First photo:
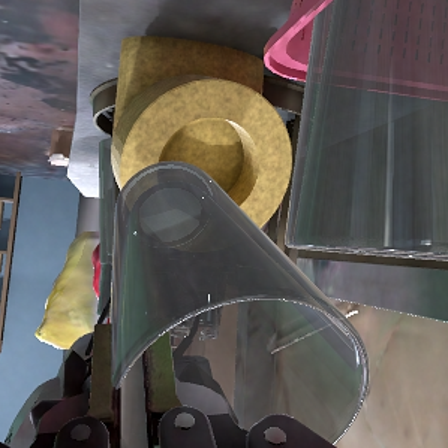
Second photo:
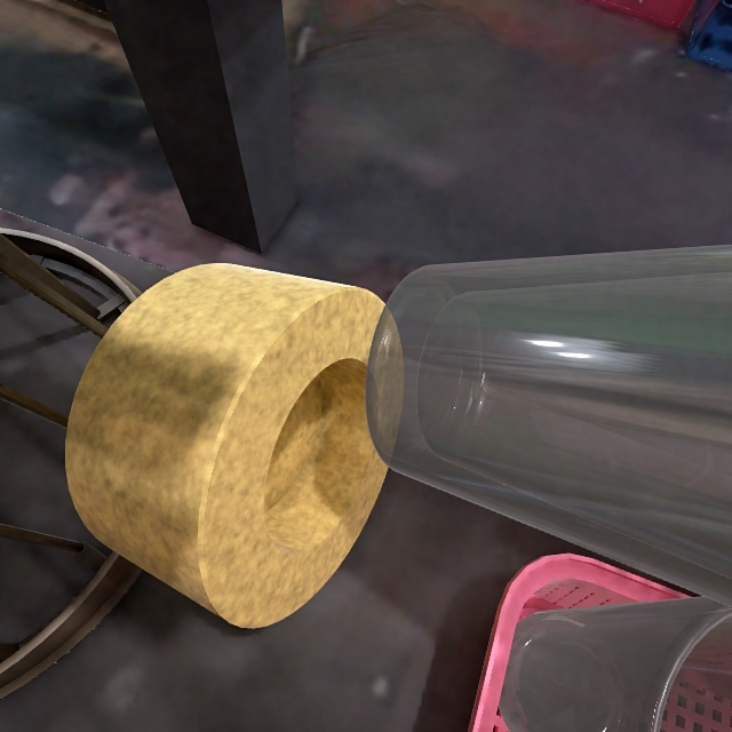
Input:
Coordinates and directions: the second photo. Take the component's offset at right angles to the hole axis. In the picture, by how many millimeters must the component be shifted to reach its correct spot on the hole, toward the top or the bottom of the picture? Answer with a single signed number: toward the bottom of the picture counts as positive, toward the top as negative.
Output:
+30 mm
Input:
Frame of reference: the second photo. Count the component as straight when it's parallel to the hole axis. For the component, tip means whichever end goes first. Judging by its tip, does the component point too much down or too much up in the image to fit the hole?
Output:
down
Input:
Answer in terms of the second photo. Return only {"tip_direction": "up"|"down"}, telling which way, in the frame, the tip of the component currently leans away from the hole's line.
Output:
{"tip_direction": "down"}
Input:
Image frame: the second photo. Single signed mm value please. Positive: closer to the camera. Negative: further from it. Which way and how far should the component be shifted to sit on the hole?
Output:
-9
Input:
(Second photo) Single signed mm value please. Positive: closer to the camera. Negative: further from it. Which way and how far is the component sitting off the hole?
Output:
9
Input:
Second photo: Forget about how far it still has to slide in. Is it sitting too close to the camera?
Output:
Yes
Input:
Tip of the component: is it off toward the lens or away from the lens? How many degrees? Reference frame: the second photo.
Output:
Away from the lens, 7°
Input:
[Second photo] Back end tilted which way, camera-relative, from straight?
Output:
Toward the camera.
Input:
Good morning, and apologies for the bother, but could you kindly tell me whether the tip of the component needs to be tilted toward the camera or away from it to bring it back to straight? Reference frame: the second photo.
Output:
Toward
